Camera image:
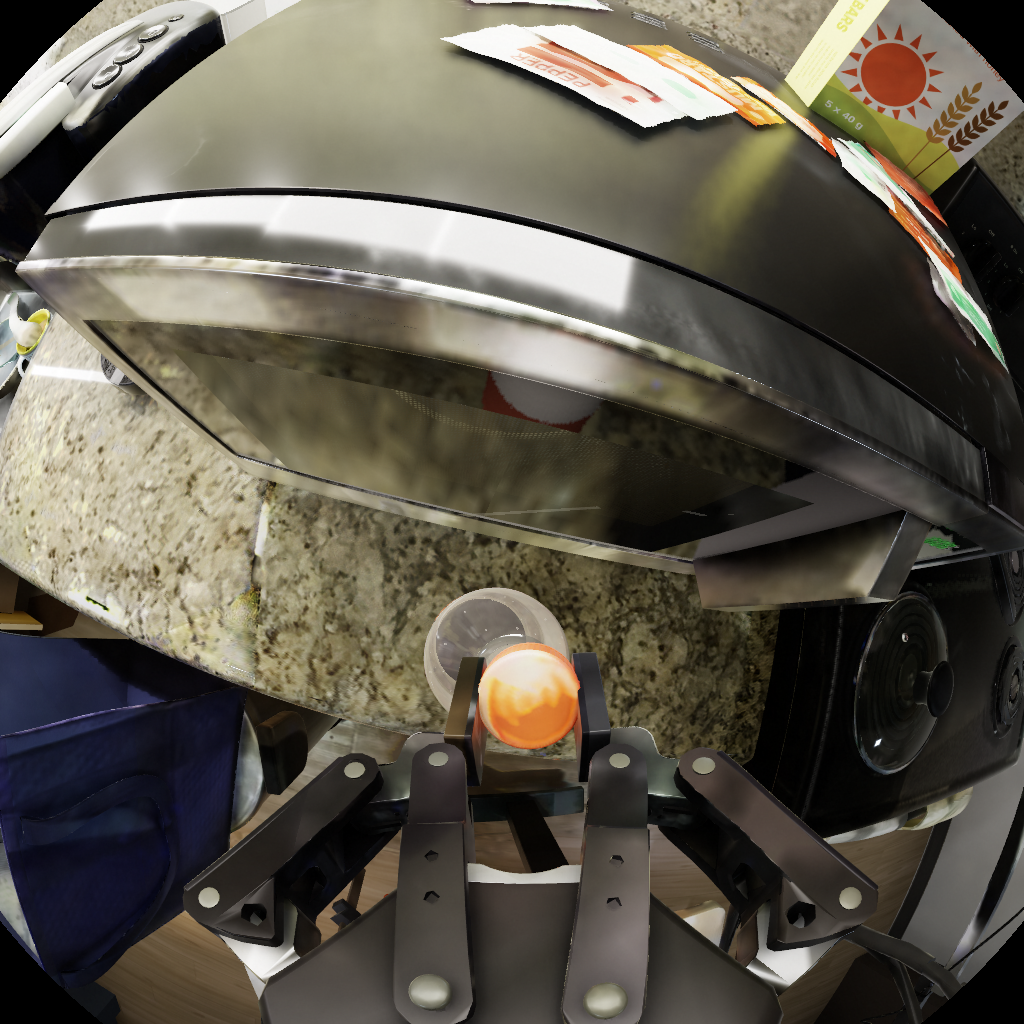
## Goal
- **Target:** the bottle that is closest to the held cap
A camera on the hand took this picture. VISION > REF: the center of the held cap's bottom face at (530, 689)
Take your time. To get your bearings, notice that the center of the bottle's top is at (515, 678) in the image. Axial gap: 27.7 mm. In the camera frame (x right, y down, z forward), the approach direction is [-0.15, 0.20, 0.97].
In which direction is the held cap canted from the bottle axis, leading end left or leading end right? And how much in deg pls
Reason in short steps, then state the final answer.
Leading end at (530, 689)
10 mm back along its center line: (529, 696)
If it were straight, that would be at (536, 695)
The difference has a component of 6.8 px left
At about 3.47 px/mm, that's 6.8 / 3.47 = 2.0 mm
Its back end leans asin(2.0 / 10) = 12° that way, so its leading end points right
So: 12° right
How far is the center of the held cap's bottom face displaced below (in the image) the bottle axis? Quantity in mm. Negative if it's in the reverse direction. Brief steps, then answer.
Leading end at (530, 689), bottle at (515, 678)
Gap along the axis ≈ 27.7 mm
Pushed straight on, it lands at (515, 676)
Its miss has a component of 2.2 px up in the image
Scale that way ≈ 2.65 px/mm
Offset = 2.2 / 2.65 = 0.8 mm
So: -0.8
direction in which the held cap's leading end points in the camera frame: [0.05, 0.20, 0.98]
